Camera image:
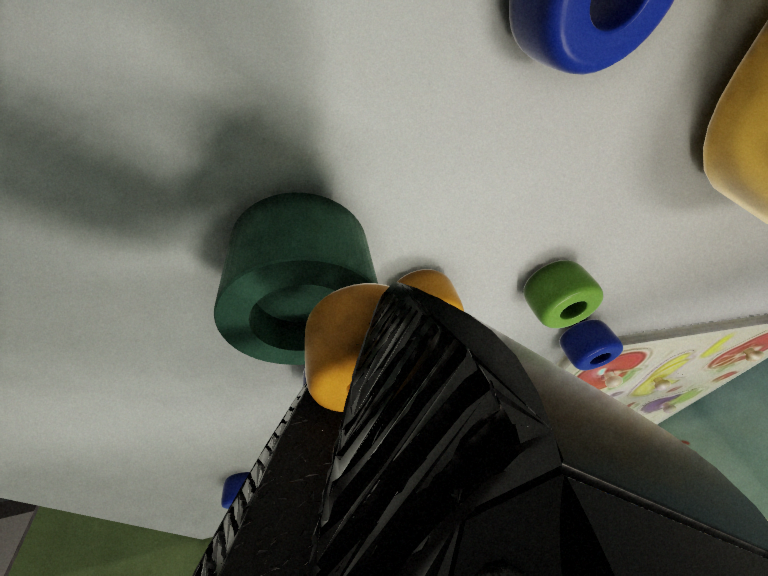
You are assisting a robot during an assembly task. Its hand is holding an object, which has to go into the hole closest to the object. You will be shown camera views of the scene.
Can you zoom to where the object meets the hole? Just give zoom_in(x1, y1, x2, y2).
zoom_in(200, 150, 600, 550)
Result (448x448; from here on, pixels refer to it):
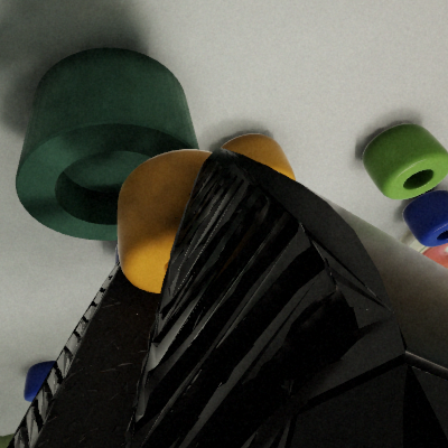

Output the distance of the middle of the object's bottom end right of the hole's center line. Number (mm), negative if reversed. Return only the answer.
+15.1

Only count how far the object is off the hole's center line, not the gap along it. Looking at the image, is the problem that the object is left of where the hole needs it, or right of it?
It's right of it.

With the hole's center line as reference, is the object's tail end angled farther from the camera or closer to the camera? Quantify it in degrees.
Farther, 1°

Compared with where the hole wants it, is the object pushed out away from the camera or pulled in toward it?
Pulled in

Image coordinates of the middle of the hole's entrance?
[116, 191]

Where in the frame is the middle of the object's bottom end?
[181, 187]

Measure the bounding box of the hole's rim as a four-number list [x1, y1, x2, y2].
[54, 150, 174, 224]

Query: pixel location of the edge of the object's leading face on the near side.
[181, 145]

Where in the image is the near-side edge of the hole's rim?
[108, 151]

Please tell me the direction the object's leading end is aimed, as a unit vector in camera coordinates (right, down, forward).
[-0.18, -0.72, 0.67]

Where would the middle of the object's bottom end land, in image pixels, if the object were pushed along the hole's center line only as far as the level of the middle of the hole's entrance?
[175, 159]

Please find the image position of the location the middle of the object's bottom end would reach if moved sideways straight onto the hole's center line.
[117, 220]

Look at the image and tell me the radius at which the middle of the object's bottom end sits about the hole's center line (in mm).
17.8 mm
